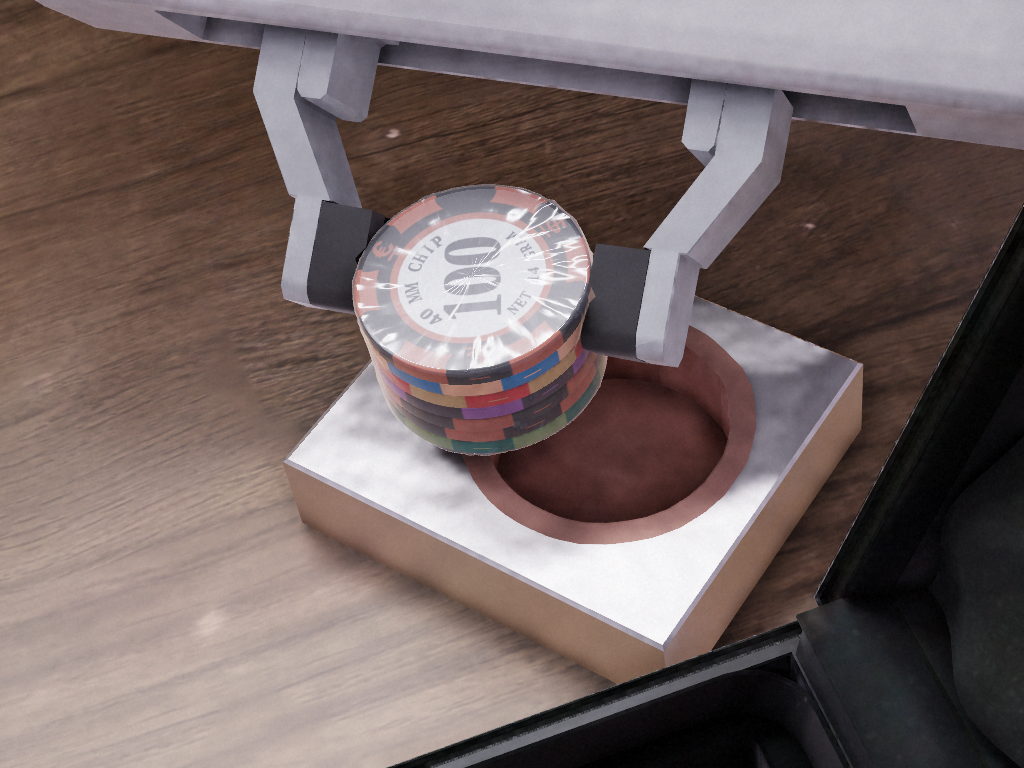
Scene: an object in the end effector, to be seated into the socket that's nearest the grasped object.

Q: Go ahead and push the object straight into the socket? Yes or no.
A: No. Swing the object's back end 2° to the right and 3° further from the camera, pivoting on its leading end. Shift the object 18.3 mm to the right and 10.6 mm nearer to the camera. Then guide it straight in.
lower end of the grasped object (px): [493, 361]
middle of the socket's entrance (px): [607, 421]
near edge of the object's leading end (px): [507, 456]
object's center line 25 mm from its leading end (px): [471, 274]
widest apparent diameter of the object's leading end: 231 px
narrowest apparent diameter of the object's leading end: 184 px
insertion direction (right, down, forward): [0.11, 0.63, 0.77]
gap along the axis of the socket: 8.7 mm
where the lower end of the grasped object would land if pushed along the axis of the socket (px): [499, 392]
